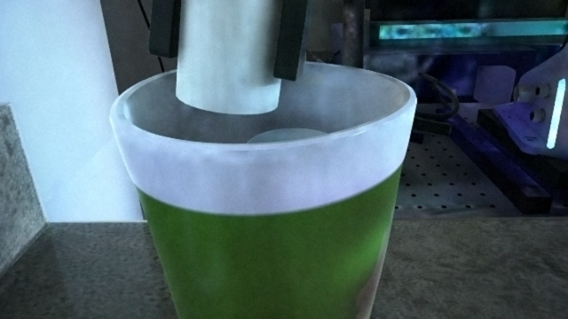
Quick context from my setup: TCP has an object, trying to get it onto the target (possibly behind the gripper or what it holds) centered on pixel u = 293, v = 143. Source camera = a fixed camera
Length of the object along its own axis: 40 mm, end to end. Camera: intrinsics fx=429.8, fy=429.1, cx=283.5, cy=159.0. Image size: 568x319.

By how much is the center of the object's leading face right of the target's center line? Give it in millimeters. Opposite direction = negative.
-21.9

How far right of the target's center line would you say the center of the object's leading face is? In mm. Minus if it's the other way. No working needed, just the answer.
-21.9

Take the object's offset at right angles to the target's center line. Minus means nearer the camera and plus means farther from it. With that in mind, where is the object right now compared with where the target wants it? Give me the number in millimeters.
+3.4 mm

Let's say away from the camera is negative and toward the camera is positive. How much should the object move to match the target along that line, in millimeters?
+3.4 mm

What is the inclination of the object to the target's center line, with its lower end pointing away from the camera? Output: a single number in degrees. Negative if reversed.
-2

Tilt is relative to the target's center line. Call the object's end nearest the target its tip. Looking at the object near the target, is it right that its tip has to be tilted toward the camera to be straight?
No

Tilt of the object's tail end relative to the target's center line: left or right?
right

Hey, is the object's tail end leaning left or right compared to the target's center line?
right

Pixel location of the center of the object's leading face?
[227, 98]

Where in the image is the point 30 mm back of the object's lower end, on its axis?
[236, 7]

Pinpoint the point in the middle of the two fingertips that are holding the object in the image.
[228, 67]

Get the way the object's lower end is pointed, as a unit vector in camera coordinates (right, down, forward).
[-0.14, 0.91, 0.39]

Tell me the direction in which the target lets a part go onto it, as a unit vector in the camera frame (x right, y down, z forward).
[0.02, 0.90, 0.43]

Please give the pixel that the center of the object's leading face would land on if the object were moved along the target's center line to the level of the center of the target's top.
[231, 143]
